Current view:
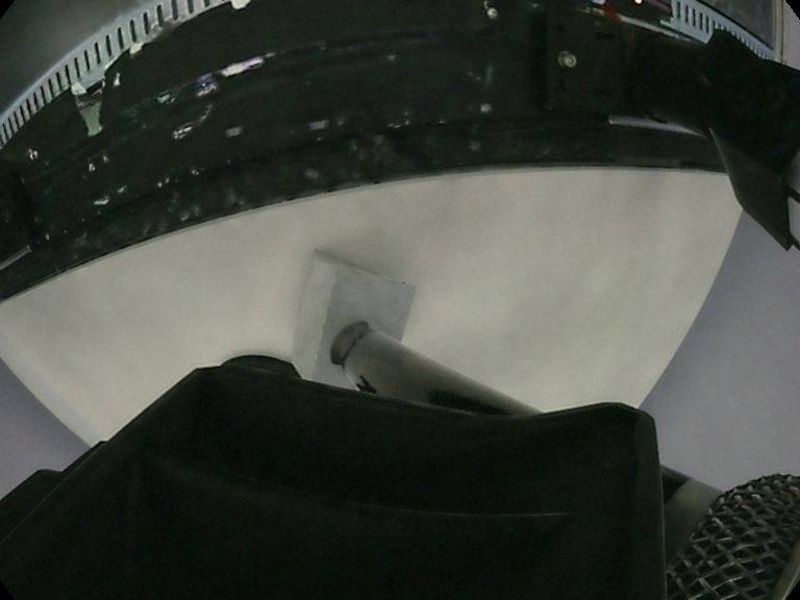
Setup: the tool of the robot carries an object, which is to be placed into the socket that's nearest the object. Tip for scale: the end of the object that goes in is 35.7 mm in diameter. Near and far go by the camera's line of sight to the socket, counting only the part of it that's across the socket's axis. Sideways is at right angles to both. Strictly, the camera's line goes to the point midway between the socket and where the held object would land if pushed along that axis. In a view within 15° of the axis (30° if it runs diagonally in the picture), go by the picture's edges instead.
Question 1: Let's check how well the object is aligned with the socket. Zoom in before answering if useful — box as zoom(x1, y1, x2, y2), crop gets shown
zoom(280, 260, 490, 470)
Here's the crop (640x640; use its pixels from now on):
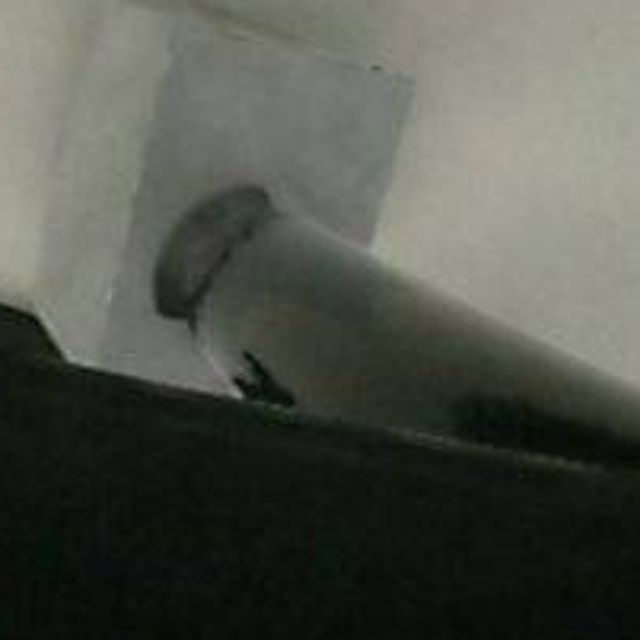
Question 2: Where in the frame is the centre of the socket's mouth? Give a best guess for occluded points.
[241, 274]
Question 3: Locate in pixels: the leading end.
[266, 293]
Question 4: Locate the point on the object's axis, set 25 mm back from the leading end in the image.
[303, 324]
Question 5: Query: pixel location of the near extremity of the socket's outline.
[176, 222]
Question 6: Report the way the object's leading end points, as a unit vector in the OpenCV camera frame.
[-0.35, -0.07, 0.93]
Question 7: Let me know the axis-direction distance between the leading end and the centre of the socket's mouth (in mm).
5.8
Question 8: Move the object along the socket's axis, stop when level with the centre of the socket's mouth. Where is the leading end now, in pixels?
[254, 284]
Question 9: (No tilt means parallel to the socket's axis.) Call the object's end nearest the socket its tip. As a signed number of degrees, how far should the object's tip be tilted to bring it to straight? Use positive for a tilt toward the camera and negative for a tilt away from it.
+15°
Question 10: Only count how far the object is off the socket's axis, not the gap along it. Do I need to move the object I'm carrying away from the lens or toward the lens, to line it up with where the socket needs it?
I need to move it toward the lens.
